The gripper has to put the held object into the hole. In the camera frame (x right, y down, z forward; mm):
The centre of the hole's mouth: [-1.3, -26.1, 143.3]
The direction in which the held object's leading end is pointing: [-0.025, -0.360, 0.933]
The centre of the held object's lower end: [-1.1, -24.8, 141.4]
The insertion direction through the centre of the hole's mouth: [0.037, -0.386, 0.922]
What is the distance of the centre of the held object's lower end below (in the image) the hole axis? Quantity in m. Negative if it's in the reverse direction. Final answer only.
0.0005
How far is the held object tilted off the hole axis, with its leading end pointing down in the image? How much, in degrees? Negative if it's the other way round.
2
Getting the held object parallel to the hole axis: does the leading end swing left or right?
right
